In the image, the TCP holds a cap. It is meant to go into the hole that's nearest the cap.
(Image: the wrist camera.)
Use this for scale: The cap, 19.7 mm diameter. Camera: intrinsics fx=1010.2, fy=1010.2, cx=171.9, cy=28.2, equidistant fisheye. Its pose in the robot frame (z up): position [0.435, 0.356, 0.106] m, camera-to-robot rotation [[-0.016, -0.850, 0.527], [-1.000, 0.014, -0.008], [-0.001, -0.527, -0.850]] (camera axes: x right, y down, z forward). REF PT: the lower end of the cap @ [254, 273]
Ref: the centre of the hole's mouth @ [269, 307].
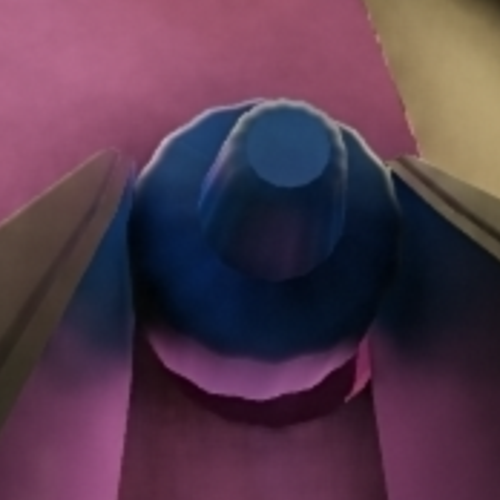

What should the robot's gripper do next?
Swing the cap's upper end 4 deg further from the camera, pivoting on its leading end. Shift the cap 2 mm to the right. Then push it straight in.

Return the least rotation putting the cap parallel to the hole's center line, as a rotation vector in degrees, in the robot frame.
[1, 4, 0]

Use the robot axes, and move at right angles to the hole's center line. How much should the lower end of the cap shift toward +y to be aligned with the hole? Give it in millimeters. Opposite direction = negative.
-2

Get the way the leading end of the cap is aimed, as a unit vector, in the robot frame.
[0.07, -0.01, -1.00]

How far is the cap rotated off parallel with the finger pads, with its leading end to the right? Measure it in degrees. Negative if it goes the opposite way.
0

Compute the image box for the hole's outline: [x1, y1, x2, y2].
[145, 193, 391, 428]

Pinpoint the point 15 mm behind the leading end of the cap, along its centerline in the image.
[269, 218]

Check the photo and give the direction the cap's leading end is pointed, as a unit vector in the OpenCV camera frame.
[0.01, 0.46, 0.89]

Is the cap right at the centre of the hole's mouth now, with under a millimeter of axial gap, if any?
no

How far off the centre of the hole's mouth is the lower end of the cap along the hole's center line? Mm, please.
9 mm

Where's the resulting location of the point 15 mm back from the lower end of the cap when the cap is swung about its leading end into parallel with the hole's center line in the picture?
[271, 202]

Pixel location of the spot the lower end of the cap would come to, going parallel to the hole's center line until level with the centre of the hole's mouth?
[246, 304]
